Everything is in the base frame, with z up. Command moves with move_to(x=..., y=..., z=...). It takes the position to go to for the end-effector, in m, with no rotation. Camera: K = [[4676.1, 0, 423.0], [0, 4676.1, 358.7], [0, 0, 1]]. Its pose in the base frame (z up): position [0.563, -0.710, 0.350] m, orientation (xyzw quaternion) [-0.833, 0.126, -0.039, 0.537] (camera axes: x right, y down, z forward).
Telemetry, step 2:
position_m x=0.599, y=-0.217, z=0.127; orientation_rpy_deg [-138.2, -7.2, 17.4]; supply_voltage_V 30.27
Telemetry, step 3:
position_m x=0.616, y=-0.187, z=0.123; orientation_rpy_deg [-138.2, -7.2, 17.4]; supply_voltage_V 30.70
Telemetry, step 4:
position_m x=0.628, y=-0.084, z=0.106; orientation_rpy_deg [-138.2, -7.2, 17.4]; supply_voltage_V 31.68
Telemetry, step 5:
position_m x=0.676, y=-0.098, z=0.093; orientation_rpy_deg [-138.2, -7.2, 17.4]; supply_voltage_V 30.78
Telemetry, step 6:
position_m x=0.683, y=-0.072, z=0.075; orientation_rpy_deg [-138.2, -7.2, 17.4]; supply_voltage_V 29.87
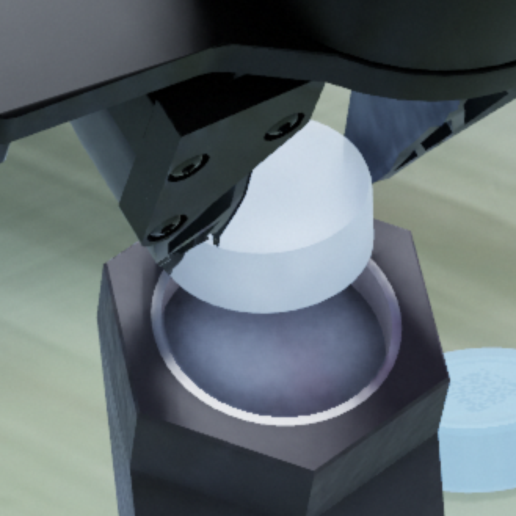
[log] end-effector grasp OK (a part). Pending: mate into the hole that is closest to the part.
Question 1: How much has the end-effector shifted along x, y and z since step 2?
x=0.084, y=0.145, z=-0.052
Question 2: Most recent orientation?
[-138.2, -7.2, 17.4]
